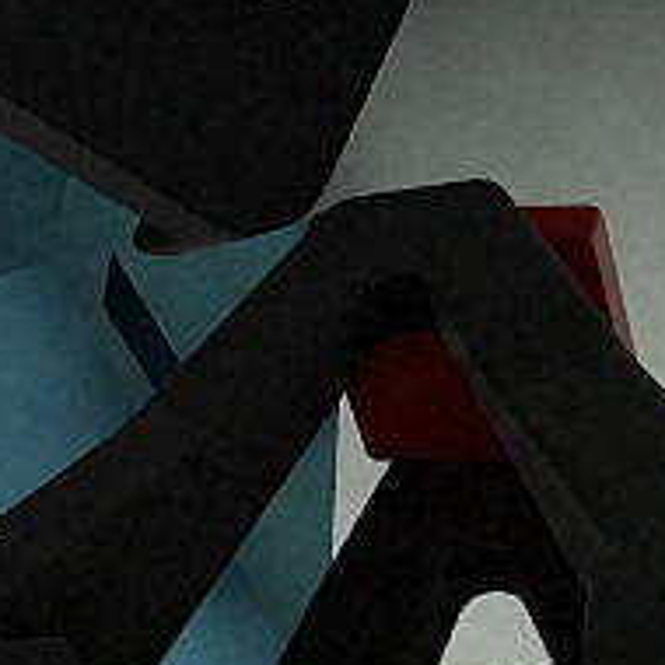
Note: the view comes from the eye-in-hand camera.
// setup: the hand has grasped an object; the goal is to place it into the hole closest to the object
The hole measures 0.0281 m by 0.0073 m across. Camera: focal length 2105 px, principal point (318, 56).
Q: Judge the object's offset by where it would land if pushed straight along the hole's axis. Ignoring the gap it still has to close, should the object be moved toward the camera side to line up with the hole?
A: No
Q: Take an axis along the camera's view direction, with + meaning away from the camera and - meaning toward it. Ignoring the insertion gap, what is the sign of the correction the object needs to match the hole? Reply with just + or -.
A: +
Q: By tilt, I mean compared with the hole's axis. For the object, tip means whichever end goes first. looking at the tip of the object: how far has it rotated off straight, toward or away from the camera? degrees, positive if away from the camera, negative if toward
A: +6°
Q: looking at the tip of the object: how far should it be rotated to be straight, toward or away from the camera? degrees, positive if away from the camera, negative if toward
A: -6°
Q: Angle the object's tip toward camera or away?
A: toward
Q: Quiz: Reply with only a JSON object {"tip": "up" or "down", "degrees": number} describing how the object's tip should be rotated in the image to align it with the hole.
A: {"tip": "down", "degrees": 15}
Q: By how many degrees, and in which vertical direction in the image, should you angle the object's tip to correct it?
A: 15° down
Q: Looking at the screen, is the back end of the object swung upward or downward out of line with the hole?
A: downward
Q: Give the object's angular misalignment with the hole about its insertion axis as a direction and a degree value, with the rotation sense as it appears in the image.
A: clockwise 2 deg
